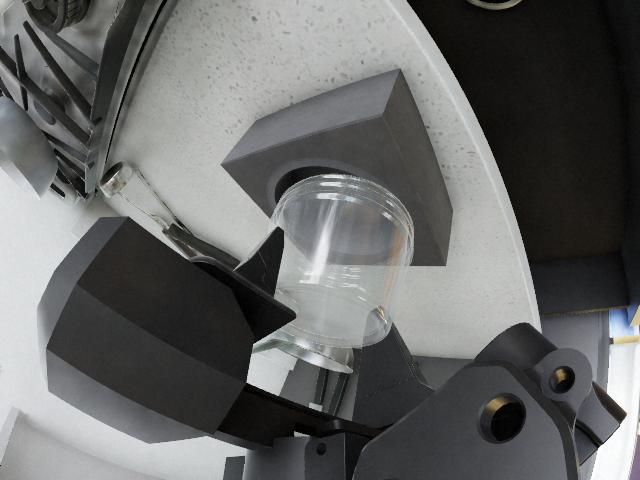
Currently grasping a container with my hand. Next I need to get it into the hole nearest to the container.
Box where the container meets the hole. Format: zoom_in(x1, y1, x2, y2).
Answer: zoom_in(190, 100, 500, 410)
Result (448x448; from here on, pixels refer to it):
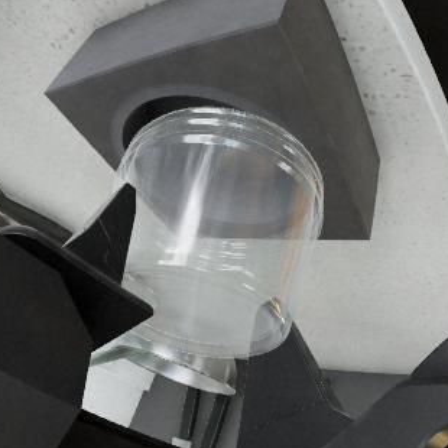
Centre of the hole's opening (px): [210, 169]
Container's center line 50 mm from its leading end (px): [196, 288]
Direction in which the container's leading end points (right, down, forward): [0.23, -0.75, 0.62]
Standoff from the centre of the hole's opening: 8.4 mm
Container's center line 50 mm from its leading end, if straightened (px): [180, 291]
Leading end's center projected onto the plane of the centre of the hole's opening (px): [228, 169]

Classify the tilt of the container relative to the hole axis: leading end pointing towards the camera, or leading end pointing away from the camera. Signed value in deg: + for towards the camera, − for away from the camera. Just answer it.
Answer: -9

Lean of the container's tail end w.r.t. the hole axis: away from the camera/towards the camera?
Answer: Towards

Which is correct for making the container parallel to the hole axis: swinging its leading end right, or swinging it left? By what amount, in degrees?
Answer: Right, 5°

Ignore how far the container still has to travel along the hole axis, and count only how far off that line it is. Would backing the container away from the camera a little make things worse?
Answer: No

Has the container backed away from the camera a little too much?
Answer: No
